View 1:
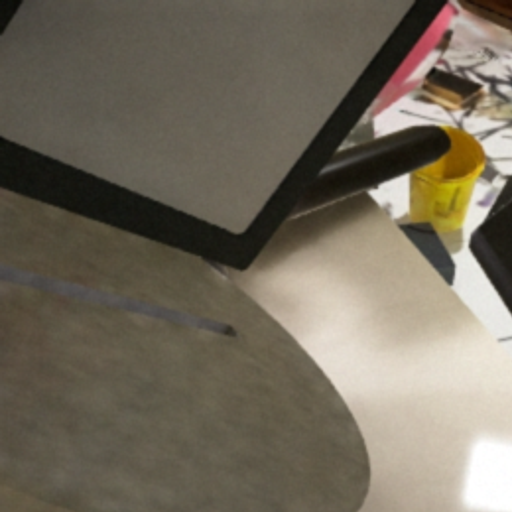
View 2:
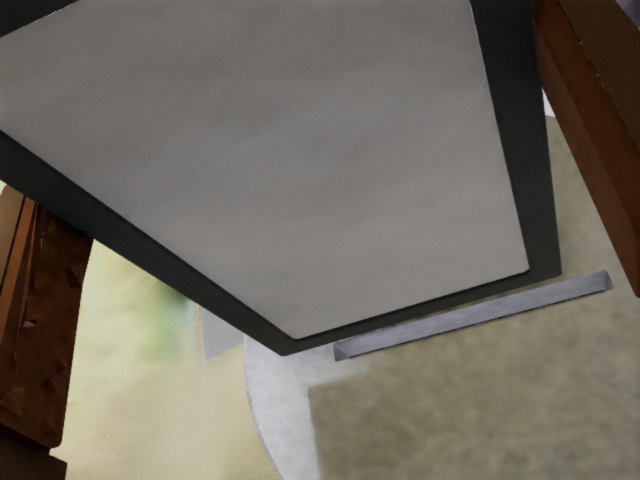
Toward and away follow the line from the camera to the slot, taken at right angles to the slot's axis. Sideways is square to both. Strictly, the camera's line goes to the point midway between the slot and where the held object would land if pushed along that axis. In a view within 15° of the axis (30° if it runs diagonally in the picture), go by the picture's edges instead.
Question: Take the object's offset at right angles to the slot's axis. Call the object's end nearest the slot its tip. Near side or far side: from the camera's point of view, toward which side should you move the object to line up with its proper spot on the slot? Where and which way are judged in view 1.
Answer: Far side
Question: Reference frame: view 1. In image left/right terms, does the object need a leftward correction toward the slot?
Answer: No
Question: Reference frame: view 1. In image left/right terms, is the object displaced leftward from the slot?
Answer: Yes
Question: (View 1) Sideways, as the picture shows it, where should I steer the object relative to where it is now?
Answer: Further right
